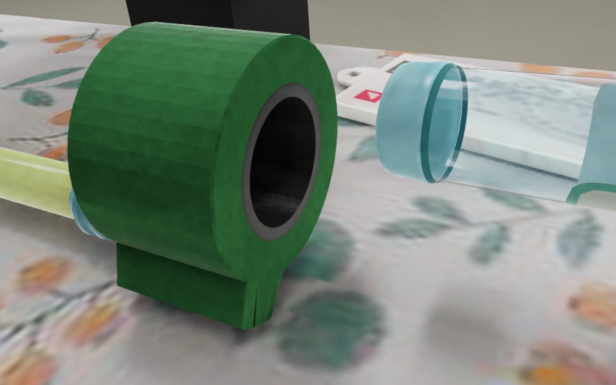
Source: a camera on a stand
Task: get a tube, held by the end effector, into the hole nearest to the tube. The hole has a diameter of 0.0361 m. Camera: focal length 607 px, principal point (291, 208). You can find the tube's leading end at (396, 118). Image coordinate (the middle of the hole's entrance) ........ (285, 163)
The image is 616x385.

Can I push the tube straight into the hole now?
Not yet. Swing the tube's rear end 4° away from the camera, pivoting on its leading end. Move the tube 17.1 mm down in the image and 14.9 mm towards the camera. Then slide it straight in.
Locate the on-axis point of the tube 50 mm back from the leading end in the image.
(596, 143)
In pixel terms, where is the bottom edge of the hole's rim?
(274, 227)
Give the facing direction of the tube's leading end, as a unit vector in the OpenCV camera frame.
[-0.85, -0.19, 0.50]
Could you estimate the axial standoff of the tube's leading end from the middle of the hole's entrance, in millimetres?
23.8 mm
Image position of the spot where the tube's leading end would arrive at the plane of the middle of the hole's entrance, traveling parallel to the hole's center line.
(319, 107)
